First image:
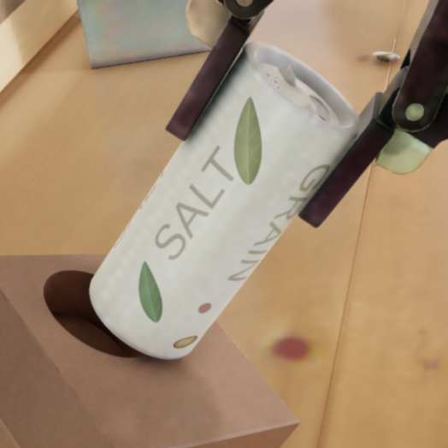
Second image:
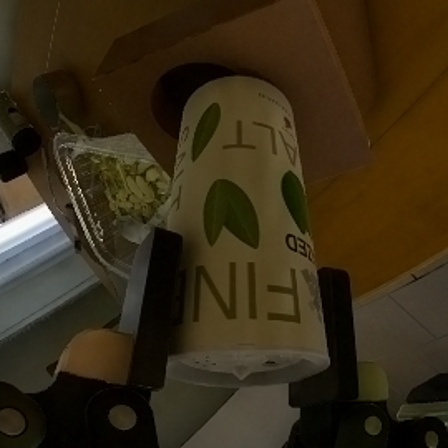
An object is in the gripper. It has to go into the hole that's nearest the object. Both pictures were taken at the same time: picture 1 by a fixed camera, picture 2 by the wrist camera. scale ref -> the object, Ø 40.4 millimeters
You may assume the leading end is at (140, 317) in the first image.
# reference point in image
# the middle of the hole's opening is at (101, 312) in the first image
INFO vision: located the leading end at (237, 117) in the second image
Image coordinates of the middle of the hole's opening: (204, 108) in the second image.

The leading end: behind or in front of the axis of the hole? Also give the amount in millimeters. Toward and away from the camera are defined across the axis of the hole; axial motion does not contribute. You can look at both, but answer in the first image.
behind, 5 mm
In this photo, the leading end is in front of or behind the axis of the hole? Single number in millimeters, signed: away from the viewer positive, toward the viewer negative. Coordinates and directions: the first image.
+5
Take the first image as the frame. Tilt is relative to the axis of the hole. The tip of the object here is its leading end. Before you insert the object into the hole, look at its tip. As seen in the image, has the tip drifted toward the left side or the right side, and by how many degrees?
The left side, 3 degrees
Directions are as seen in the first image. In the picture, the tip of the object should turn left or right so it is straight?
right
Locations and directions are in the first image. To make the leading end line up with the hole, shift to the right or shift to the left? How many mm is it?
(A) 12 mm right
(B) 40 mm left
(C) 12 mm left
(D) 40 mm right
C
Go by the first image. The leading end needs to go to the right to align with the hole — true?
no
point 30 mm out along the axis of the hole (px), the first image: (143, 241)
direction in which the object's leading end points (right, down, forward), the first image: [-0.51, 0.63, 0.58]
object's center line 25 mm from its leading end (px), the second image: (238, 167)
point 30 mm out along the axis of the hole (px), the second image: (194, 166)
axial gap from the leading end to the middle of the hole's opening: 3 mm
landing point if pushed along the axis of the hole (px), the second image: (238, 111)
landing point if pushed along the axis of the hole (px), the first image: (135, 324)
